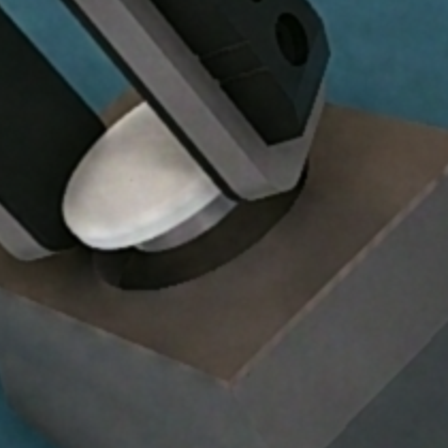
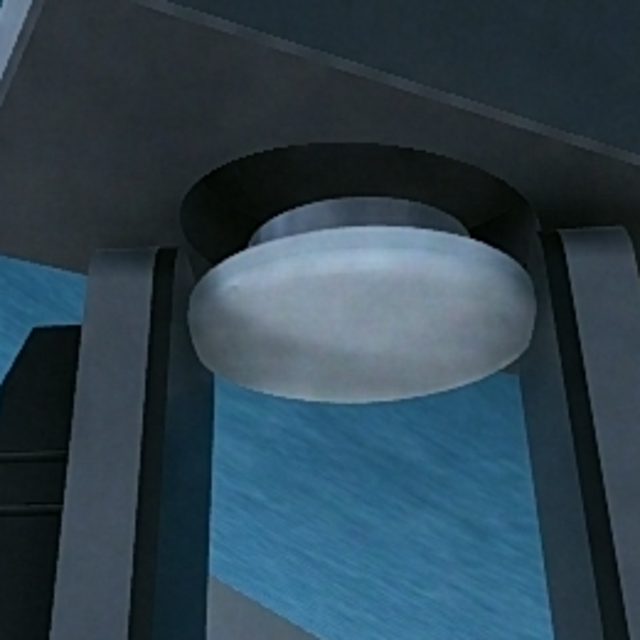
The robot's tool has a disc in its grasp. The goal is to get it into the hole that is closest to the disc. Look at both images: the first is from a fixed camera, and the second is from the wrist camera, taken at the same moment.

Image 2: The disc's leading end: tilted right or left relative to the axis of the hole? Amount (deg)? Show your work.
Leading end at (358, 252)
10 mm back along its center line: (363, 361)
If it were straight, that would be at (352, 362)
The difference has a component of 11.0 px right
At about 12.19 px/mm, that's 11.0 / 12.19 = 0.9 mm
Its back end leans asin(0.9 / 10) = 5° that way, so its leading end points left
Final answer: 5° left
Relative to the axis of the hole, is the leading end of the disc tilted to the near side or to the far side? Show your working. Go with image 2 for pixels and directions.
Leading end at (358, 252)
10 mm back along its center line: (363, 361)
If it were straight, that would be at (352, 362)
The difference has a component of 1.2 px to the near side
At about 4.23 px/mm, that's 1.2 / 4.23 = 0.3 mm
Its back end leans asin(0.3 / 10) = 2° that way, so its leading end points to the far side
Final answer: far side
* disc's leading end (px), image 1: (192, 197)
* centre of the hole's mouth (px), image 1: (199, 207)
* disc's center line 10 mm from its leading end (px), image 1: (149, 139)
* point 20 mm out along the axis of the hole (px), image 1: (124, 85)
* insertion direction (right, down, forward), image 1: [0.45, 0.73, 0.52]
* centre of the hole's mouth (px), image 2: (358, 235)
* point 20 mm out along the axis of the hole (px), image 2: (345, 461)
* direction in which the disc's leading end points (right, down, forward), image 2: [-0.03, -0.90, 0.44]
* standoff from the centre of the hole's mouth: 1.7 mm
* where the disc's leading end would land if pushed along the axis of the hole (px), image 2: (359, 235)
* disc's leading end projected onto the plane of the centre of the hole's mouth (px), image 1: (198, 207)
